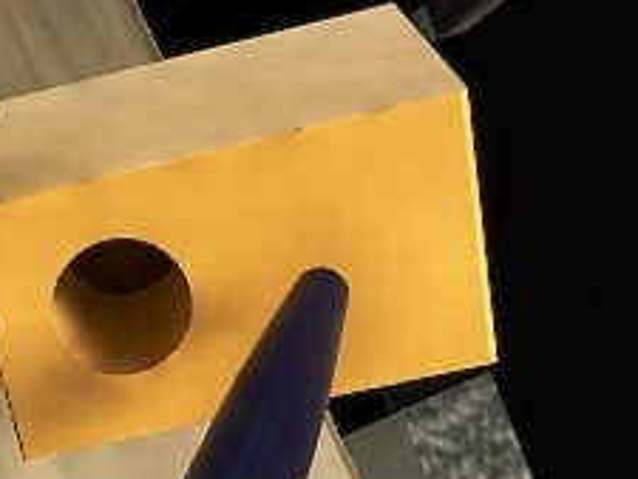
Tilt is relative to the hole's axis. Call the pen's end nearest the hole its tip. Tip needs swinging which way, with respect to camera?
Away from the camera.
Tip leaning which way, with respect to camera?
Toward the camera.
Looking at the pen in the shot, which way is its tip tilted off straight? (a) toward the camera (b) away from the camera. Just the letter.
a
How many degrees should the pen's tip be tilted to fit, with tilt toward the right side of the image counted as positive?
-20°
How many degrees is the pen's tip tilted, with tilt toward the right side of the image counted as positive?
20°
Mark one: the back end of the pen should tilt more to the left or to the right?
right
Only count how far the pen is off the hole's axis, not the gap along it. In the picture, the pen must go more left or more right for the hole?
More left
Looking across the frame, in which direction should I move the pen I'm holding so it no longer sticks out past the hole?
To the left.
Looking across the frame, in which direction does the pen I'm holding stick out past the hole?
To the right.
